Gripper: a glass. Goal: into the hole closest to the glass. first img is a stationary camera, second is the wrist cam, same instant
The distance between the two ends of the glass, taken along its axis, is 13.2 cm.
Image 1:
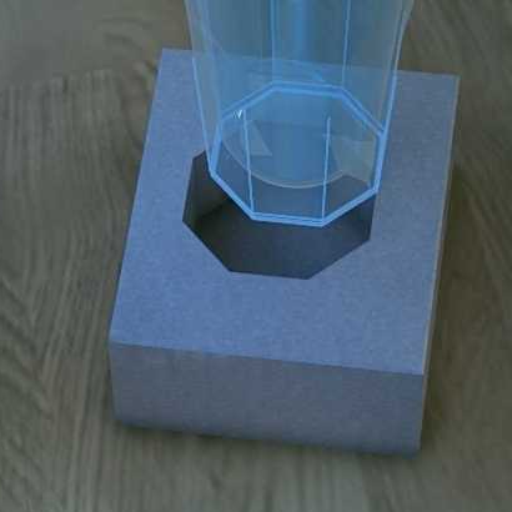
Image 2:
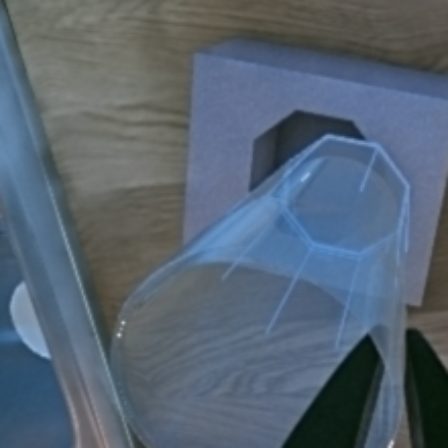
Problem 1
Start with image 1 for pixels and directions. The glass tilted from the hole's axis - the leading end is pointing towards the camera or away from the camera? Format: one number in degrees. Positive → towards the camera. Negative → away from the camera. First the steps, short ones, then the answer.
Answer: If it were straight, the glass would be seen about 36° from end-on
It's seen about 37° from end-on
Its back end leans 37 - 36 = 1° away from the camera, so its leading end points towards the camera
Answer: +1
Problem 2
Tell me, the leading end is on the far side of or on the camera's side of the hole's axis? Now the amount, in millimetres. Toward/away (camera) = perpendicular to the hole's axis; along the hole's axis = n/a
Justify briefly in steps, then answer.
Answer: Image 1: leading end at [297, 157], hole at [280, 198]
Image 2: leading end at [345, 195], hole at [315, 179]
Let g be the gap along the axis, d the offset away from image 1's camera, and s the offset to the right in image 1
s ≈ 6.0 mm
In image 1 it looks 13.9 mm out along the axis: 0.58 g + 0.81 d = 13.9
In image 2 it looks -1.6 mm out along the axis: 0.43 g - 0.49 d + 0.76 s = -1.6
Solving: g = 2.9 mm, d = 15.1 mm
Answer: 15.1 mm to the far side
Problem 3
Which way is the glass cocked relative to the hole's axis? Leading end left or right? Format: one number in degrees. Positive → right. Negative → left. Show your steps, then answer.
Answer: Leading end at [297, 157]
50 mm back along its center line: [299, 66]
If it were straight, that would be at [298, 67]
The difference has a component of 1.2 px right
At about 3.04 px/mm, that's 1.2 / 3.04 = 0.4 mm
Its back end leans asin(0.4 / 50) = 0° that way
Answer: 0
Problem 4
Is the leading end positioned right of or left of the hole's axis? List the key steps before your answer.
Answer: Leading end at [297, 157], hole at [280, 198]
Gap along the axis ≈ 3.0 mm
Pushed straight in, it lands at [297, 162]
Its miss has a component of 17.5 px right
Scale that way ≈ 2.92 px/mm
Offset = 17.5 / 2.92 = 6.0 mm
Answer: right
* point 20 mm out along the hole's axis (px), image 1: [280, 163]
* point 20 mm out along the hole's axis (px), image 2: [304, 195]
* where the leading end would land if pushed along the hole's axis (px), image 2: [346, 193]
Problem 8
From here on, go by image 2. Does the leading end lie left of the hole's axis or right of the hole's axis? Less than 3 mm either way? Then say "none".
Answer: right
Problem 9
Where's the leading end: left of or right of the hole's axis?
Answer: right
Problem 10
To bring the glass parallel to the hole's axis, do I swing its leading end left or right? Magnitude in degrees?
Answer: 1° right
